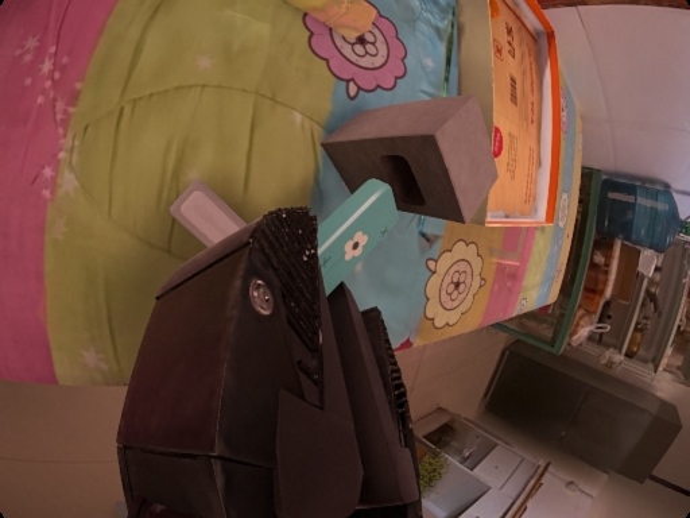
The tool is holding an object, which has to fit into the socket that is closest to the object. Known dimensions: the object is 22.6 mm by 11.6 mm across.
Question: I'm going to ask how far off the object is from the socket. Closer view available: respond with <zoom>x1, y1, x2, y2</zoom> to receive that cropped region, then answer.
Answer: <zoom>300, 110, 470, 280</zoom>
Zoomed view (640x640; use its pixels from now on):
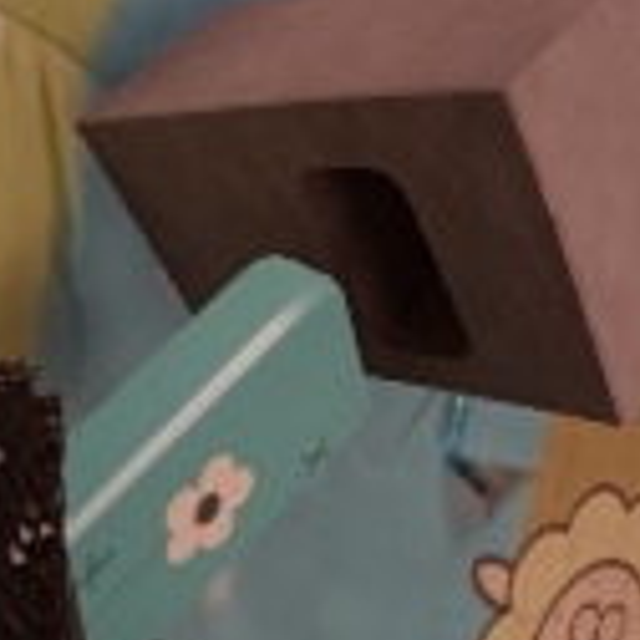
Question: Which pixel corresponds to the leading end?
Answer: [326, 329]
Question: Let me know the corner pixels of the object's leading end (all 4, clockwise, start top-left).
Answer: [269, 243], [345, 273], [379, 410], [310, 376]
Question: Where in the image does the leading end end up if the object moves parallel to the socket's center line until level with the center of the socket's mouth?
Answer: [385, 267]
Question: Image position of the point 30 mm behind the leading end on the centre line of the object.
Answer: [143, 512]
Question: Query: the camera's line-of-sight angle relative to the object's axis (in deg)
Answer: 62 degrees
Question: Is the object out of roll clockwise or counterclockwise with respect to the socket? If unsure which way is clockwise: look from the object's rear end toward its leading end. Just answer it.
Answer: Clockwise
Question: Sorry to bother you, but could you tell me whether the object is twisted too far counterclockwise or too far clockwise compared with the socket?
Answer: Clockwise
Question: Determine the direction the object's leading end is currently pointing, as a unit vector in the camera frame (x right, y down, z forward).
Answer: [0.68, -0.70, 0.23]
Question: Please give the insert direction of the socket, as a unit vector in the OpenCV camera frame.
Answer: [0.65, -0.71, 0.27]
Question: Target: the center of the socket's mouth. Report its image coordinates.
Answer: [385, 265]
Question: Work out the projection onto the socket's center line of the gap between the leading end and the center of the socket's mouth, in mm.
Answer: 11.8 mm
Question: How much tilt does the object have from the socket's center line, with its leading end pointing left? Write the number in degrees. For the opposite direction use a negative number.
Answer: -2
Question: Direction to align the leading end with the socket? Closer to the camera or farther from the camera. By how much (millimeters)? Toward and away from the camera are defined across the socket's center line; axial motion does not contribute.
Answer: Closer, 0.2 mm
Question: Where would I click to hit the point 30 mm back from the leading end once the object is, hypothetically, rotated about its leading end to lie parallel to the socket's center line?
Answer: [151, 515]
